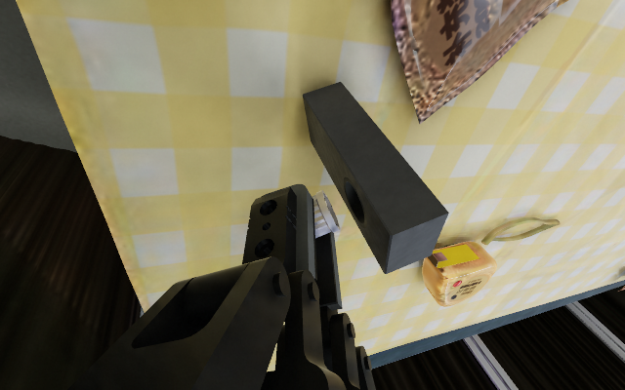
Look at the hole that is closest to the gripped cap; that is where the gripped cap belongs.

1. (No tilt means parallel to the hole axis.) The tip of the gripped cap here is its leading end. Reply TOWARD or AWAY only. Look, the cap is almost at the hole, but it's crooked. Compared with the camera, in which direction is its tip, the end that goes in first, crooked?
TOWARD
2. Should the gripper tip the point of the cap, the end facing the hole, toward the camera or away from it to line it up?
Away from it
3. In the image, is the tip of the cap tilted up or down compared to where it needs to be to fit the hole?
up
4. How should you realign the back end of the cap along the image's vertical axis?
Tilt it up
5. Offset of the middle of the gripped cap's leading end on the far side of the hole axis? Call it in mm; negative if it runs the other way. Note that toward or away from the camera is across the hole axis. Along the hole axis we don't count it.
-1.8
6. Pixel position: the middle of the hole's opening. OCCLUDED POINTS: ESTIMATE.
[354, 202]
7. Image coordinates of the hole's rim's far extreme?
[349, 204]
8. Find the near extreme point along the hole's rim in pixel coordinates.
[359, 200]
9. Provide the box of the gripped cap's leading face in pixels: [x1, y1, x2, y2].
[322, 190, 340, 230]
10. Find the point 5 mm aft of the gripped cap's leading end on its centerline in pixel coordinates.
[319, 214]
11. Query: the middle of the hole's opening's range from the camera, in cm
12.0 cm
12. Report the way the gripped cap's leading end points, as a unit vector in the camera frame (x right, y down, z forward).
[0.90, -0.41, -0.14]
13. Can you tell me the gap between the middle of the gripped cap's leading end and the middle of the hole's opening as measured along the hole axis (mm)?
10.1
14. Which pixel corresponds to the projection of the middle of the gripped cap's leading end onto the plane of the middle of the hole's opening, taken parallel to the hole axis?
[355, 200]
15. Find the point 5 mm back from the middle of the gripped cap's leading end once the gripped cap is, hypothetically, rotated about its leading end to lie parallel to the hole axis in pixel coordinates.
[319, 214]
